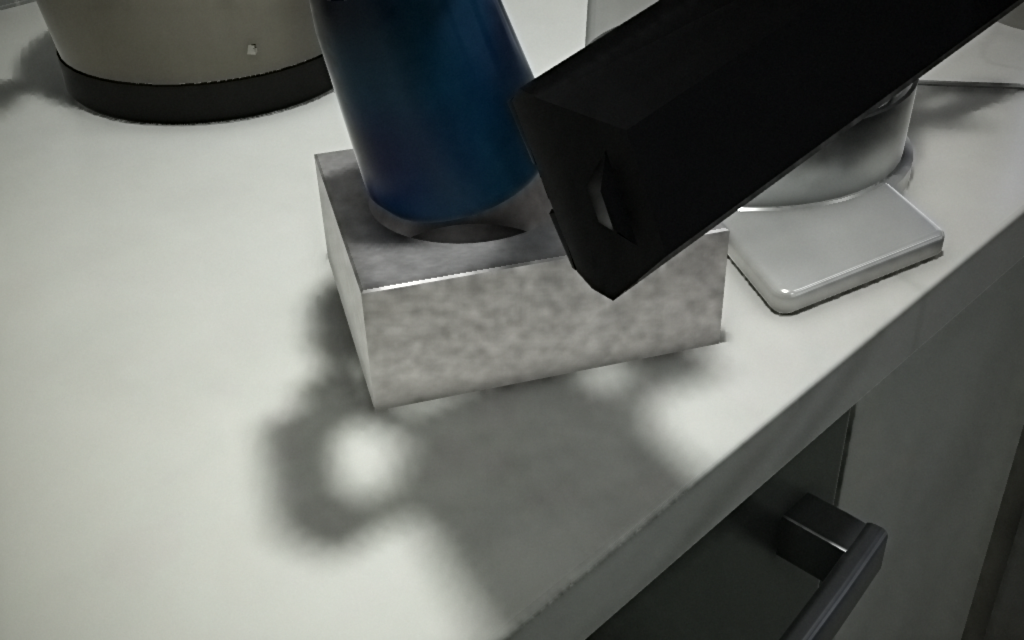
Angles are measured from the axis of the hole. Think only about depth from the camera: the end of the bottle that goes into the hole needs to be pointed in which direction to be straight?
Toward the camera

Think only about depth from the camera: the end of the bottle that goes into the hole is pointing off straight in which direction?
Away from the camera

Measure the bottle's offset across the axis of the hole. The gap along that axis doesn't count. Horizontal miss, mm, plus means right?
-0.6 mm

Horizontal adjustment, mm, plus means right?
0.6 mm

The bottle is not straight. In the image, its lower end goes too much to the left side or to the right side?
right
